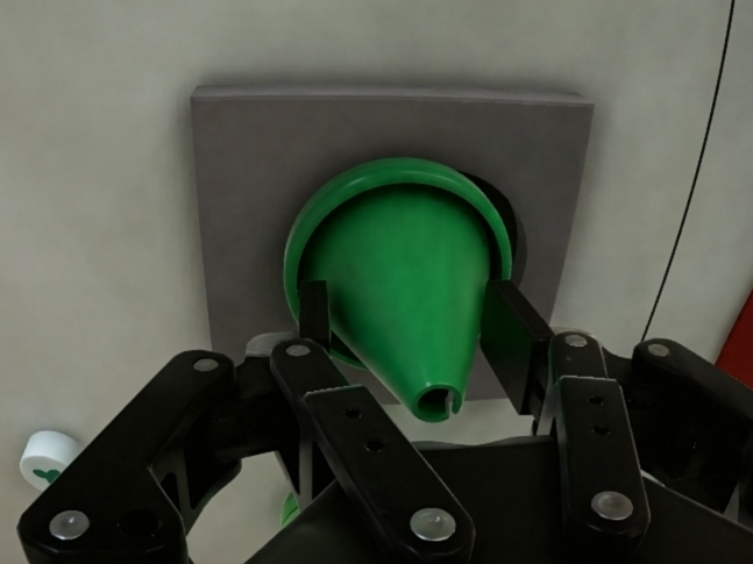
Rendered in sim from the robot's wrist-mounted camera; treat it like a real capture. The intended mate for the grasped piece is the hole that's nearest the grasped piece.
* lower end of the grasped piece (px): (396, 264)
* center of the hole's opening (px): (424, 268)
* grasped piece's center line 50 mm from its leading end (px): (423, 356)
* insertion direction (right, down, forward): [-0.01, -0.46, 0.89]
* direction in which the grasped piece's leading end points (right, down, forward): [0.00, -0.39, 0.92]
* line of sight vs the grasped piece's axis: 28°
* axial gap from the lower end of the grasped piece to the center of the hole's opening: 6.6 mm
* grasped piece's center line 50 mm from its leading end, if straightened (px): (424, 369)
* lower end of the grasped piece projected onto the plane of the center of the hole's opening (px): (393, 254)

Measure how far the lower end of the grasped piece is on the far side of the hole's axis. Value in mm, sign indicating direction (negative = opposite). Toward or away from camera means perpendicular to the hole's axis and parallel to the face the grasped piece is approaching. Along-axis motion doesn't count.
-8.9

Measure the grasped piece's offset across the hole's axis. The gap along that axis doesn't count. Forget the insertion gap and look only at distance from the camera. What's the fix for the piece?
Move it away from the camera.

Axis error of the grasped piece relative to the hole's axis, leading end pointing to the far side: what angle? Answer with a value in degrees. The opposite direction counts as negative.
4

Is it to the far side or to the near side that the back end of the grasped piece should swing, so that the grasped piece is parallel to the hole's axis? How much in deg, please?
far side, 4°
